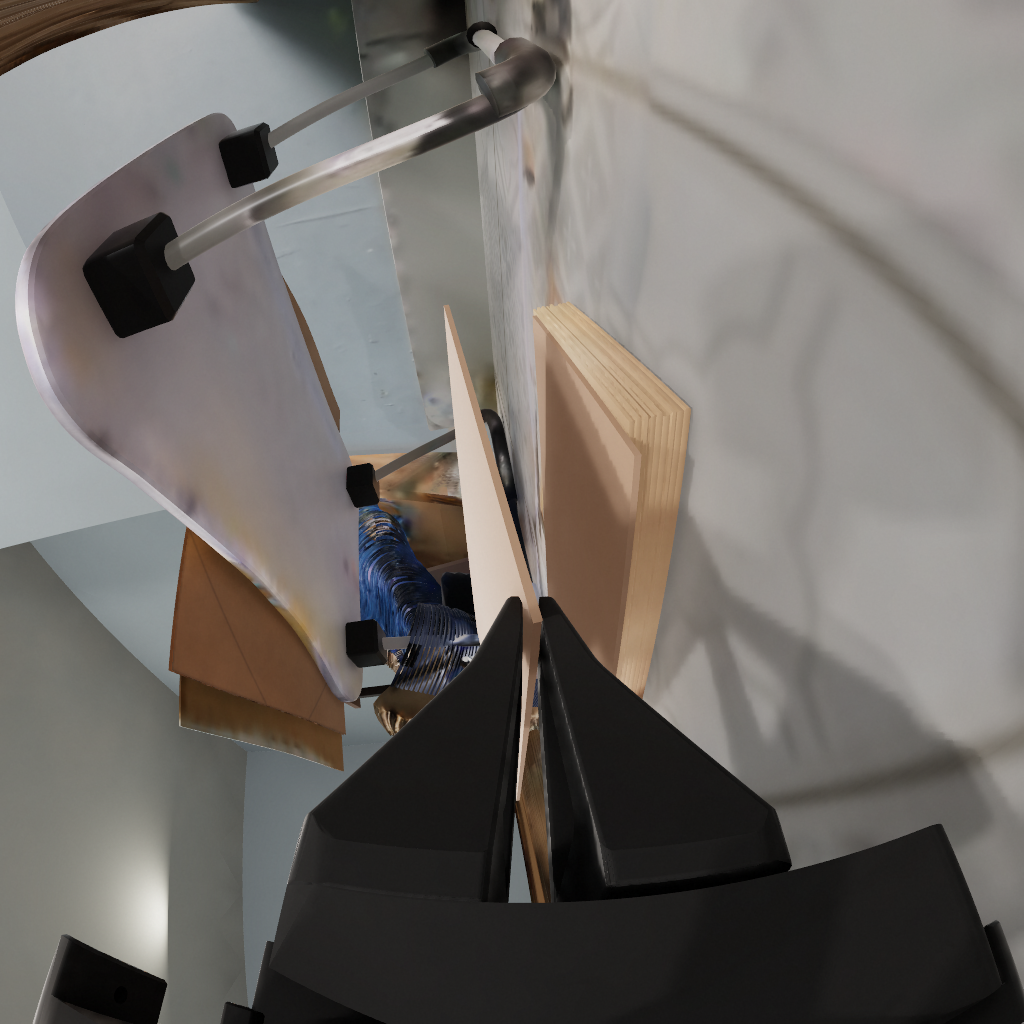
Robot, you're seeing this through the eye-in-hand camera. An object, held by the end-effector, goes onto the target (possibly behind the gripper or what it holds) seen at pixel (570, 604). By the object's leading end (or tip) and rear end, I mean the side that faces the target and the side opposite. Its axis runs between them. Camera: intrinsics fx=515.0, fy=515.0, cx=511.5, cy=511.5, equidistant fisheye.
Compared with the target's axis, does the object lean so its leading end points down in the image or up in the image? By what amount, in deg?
Up, 1 deg
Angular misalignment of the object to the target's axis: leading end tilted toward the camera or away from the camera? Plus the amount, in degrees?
Away, 4 deg
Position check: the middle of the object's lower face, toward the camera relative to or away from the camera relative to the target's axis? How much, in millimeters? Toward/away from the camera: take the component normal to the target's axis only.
Can't tell exactly from this view: probably between 28 mm toward and 13 mm toward. I'd look again from closer, or from another side.
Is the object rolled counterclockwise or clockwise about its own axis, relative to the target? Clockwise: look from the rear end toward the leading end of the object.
Clockwise
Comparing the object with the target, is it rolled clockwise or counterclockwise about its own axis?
Clockwise
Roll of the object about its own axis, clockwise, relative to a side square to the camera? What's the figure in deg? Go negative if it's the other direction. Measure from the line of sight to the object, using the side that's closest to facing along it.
-26
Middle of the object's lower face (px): (492, 628)
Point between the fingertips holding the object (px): (530, 617)
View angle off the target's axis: 81 deg
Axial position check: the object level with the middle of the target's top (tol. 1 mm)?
No
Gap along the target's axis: 42 mm
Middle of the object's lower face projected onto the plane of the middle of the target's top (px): (577, 612)
